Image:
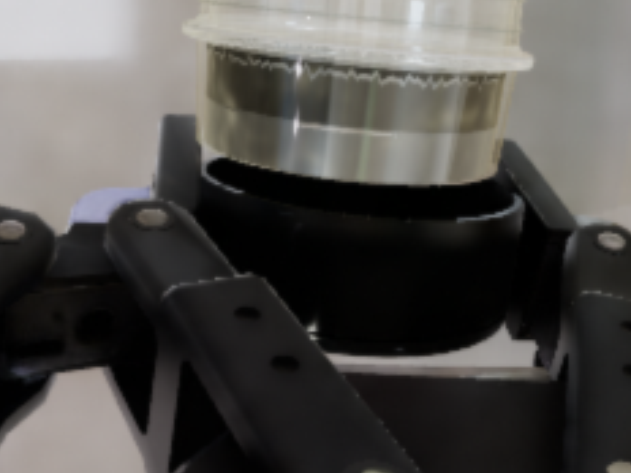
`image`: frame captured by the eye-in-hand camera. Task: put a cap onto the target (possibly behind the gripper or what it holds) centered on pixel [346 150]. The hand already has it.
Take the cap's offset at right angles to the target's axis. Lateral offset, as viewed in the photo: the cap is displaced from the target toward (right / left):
Right

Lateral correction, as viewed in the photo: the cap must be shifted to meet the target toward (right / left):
Left
